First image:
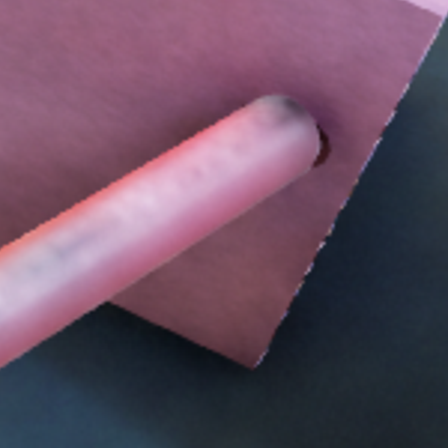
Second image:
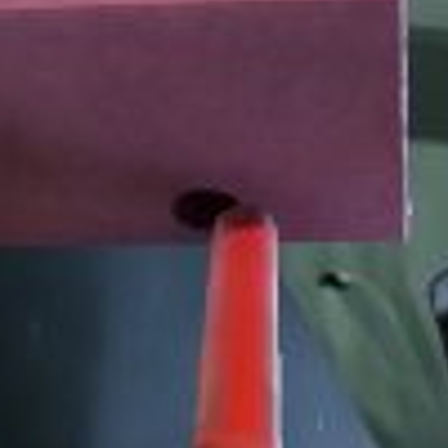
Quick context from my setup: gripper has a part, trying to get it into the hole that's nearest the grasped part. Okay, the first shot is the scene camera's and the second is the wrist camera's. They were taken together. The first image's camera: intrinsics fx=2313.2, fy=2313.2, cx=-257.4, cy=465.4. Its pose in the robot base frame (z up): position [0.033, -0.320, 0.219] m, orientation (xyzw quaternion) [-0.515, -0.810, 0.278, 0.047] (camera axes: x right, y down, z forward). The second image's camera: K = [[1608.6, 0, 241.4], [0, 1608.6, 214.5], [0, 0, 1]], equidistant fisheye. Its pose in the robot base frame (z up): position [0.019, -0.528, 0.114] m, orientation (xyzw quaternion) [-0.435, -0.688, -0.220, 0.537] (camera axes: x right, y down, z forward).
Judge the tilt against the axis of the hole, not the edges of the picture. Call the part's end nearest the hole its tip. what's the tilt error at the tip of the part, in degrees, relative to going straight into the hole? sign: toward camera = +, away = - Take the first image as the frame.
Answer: -3.4°
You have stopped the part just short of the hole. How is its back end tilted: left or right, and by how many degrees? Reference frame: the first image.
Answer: Left, 26.9°
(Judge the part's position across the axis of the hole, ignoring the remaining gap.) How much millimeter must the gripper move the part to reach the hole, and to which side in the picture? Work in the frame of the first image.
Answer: 0.9 mm to the left
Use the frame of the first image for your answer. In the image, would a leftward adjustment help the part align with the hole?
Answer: Yes
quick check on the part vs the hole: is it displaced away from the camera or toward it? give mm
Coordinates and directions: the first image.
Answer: toward the camera, 4.8 mm
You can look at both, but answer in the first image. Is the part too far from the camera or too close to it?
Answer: Too close to the camera, by 4.8 mm.
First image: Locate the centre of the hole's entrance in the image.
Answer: [282, 136]
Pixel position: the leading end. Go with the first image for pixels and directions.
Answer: [298, 125]
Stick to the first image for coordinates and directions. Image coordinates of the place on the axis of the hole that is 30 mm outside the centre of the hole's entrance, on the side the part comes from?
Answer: [152, 393]
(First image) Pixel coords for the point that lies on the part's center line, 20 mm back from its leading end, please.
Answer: [130, 228]
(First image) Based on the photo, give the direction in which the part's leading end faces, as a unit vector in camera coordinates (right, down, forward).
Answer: [0.81, -0.50, 0.30]
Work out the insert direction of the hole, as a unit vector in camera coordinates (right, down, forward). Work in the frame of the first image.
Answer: [0.47, -0.81, 0.36]
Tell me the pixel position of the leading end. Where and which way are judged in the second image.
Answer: [245, 224]
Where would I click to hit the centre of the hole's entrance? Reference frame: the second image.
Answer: [207, 210]
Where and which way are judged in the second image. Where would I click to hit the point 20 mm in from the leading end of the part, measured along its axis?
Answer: [241, 310]
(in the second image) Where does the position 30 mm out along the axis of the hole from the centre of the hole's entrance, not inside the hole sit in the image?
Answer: [193, 424]
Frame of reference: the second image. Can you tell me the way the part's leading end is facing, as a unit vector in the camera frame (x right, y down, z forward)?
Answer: [0.02, -0.49, 0.87]
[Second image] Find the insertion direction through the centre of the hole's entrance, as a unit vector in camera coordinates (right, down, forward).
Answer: [0.04, -0.84, 0.55]
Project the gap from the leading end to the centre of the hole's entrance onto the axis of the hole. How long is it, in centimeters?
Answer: 0.15 cm
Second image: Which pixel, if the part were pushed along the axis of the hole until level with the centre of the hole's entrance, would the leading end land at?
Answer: [245, 214]
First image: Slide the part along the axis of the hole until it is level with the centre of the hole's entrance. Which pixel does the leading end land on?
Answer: [304, 112]
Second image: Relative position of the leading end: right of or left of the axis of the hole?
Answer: right
